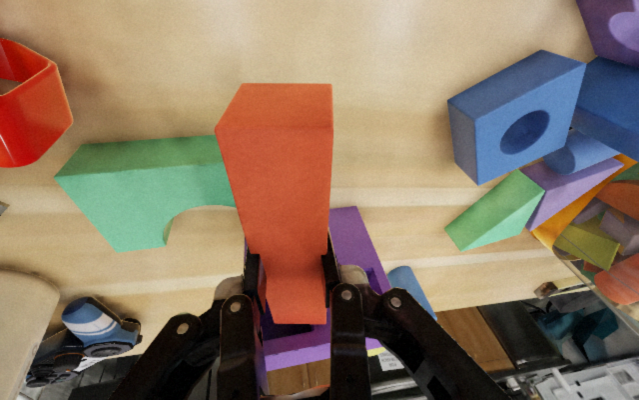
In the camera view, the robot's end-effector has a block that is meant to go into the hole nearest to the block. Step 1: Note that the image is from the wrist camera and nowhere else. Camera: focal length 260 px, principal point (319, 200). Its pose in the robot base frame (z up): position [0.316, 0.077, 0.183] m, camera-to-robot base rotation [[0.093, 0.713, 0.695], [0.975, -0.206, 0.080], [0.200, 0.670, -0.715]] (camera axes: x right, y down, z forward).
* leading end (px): (302, 298)
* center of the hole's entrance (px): (283, 307)
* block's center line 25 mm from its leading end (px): (300, 281)
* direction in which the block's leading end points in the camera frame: [0.00, 0.71, 0.70]
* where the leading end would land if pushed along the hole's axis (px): (302, 298)
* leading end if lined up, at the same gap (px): (283, 306)
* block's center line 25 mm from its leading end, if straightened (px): (301, 280)
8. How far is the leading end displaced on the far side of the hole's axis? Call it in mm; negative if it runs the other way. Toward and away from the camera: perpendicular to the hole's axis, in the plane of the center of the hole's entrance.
4
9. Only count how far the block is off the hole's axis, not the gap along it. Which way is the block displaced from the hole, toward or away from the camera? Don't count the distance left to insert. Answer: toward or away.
away
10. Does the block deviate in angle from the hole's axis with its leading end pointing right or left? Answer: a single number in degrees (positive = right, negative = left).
2
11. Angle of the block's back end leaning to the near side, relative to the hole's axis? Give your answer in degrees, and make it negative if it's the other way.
1
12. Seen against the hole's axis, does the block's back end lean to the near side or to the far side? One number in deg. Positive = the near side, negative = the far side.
1
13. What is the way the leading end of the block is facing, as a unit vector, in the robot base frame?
[1.00, -0.09, -0.02]
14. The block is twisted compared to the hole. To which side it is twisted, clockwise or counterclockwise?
Clockwise
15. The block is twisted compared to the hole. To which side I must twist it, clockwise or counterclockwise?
Counterclockwise
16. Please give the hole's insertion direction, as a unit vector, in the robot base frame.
[0.99, -0.12, 0.00]
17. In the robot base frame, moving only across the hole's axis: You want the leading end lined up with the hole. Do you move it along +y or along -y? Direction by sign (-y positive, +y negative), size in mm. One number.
15
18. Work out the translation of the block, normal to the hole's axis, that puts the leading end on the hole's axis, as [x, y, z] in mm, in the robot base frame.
[-1.8, -14.5, 3.7]
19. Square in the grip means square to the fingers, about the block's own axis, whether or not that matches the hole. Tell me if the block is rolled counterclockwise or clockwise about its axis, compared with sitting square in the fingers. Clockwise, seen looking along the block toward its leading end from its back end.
clockwise
